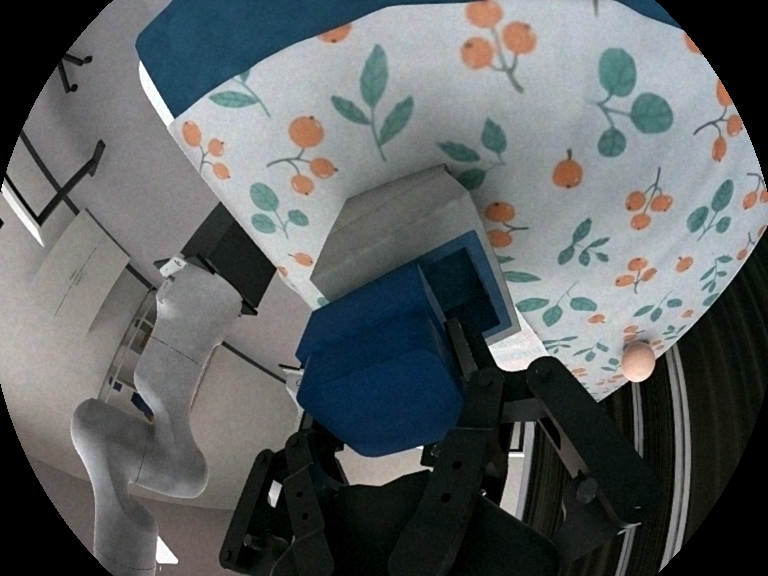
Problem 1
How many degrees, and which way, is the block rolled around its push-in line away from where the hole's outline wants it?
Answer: 3° clockwise.
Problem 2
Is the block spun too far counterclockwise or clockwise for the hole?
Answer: Clockwise
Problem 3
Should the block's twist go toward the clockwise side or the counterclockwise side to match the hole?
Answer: counterclockwise
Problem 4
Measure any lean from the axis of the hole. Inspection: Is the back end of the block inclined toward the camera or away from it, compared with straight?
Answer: The back end is inclined 7° toward the camera.
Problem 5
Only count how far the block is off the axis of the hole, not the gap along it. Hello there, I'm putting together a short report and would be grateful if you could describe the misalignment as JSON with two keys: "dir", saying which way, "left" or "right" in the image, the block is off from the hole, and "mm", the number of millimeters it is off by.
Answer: {"dir": "left", "mm": 29}
